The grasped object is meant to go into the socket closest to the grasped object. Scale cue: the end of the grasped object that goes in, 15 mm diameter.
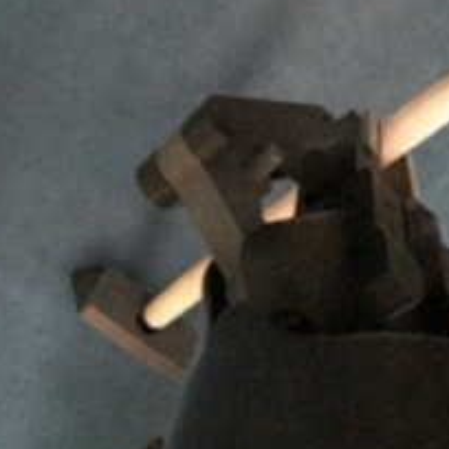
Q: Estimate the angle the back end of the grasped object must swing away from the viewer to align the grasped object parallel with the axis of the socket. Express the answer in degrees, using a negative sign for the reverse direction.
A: 2

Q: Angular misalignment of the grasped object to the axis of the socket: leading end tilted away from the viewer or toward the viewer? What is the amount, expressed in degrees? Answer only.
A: 2° away

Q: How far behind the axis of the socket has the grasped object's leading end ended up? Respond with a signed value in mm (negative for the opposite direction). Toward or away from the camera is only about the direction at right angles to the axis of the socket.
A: 5

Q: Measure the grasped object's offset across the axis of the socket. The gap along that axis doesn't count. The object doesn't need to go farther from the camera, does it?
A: No, it doesn't.
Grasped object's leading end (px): (153, 317)
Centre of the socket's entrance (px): (147, 321)
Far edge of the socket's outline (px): (155, 315)
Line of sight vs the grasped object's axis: 39°
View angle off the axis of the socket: 40°
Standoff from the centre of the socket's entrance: 1 mm
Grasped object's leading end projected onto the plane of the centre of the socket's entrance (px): (152, 318)
